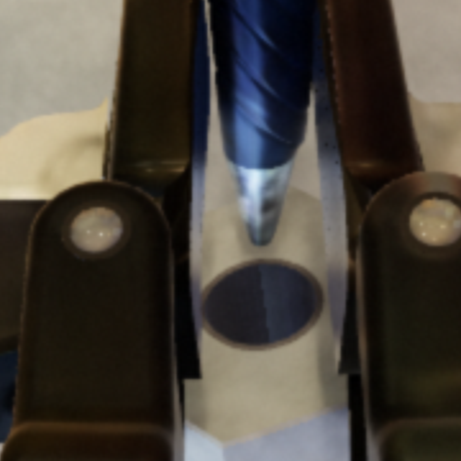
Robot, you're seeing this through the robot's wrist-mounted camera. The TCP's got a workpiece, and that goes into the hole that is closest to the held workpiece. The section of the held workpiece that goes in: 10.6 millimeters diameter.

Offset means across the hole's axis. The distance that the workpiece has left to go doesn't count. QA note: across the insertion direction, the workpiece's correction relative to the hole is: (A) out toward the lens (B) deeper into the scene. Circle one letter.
A
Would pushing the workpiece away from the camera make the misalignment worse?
Yes
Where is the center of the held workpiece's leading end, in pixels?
[260, 238]
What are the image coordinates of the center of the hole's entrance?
[260, 303]
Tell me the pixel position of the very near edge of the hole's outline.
[265, 344]
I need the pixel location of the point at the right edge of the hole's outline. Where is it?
[316, 294]
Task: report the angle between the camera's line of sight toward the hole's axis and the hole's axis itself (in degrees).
43 deg
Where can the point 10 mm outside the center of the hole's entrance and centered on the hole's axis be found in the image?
[252, 244]
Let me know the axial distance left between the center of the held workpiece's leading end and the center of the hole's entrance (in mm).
4.2 mm
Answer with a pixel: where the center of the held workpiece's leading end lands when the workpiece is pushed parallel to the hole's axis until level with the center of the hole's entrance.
[263, 261]
